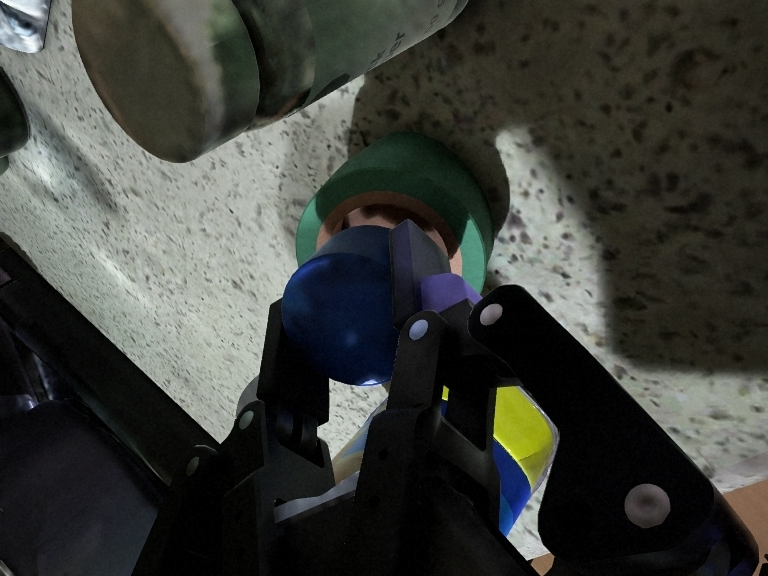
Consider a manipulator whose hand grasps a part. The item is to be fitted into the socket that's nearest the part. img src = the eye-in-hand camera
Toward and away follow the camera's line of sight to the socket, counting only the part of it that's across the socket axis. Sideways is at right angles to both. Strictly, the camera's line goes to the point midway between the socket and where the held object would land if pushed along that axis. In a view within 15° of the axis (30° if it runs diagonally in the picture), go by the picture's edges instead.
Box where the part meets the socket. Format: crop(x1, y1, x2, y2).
crop(310, 170, 520, 380)
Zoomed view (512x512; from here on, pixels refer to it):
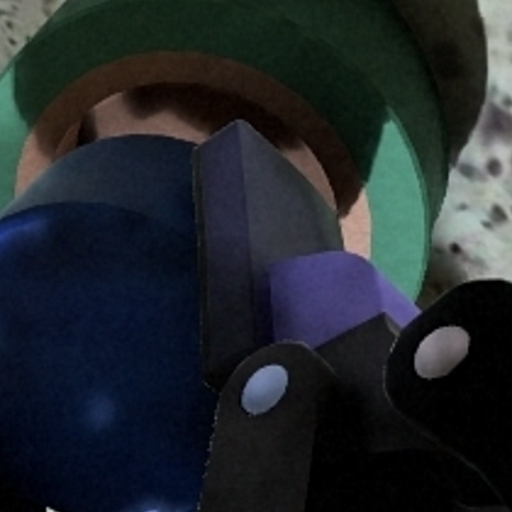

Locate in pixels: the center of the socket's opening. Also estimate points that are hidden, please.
(188, 224)

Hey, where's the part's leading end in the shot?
(160, 283)

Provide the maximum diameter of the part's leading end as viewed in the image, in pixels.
320 px

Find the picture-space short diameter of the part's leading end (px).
276 px

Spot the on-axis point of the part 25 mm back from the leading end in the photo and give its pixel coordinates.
(100, 369)

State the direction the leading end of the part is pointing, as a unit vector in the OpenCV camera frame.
[0.27, -0.40, 0.88]

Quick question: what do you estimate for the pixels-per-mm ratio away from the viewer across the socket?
6.1

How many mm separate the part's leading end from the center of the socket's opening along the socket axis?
18.3 mm

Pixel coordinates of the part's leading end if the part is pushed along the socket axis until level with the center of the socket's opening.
(190, 221)

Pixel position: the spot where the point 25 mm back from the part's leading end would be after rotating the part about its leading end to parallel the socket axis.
(110, 387)

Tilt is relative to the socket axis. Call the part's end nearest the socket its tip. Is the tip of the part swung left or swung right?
It's swung right.

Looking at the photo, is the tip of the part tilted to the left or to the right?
To the right.

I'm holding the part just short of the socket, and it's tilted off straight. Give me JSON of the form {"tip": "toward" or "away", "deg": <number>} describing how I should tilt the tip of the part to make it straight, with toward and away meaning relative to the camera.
{"tip": "toward", "deg": 4}

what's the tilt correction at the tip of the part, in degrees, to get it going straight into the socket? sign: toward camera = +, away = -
+4°

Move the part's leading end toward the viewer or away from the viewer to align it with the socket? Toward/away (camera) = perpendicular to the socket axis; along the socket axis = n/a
Away

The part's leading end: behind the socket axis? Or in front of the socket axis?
In front
